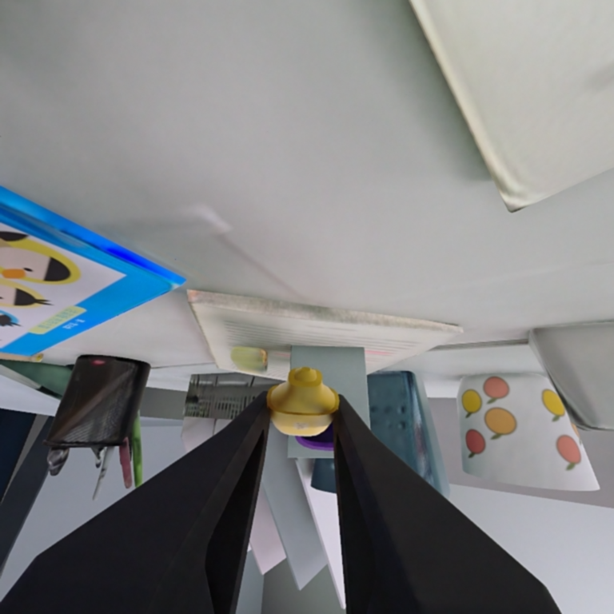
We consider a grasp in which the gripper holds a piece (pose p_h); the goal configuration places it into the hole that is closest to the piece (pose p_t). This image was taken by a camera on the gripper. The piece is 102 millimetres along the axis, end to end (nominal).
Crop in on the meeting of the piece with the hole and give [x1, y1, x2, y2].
[220, 360, 390, 530]
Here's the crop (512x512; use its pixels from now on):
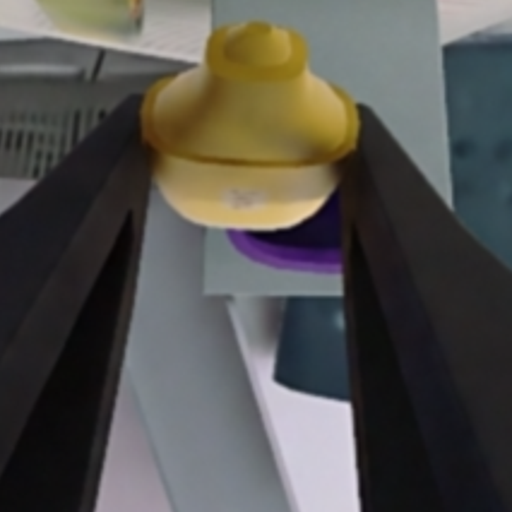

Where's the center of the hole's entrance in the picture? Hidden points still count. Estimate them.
(322, 214)

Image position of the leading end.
(242, 195)

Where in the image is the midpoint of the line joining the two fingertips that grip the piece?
(247, 133)

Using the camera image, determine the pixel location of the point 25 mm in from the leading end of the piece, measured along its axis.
(244, 175)

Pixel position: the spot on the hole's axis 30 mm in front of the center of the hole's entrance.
(344, 225)

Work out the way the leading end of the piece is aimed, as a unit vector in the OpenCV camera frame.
[-0.03, 0.52, 0.86]

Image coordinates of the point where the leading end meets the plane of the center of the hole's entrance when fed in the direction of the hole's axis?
(241, 194)

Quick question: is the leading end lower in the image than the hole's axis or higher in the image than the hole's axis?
Higher

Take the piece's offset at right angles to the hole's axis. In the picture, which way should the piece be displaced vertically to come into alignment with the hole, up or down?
Down

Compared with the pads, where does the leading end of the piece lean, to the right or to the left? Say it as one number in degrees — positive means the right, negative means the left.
-1

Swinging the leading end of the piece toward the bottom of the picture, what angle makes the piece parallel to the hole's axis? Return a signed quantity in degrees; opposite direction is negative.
-9
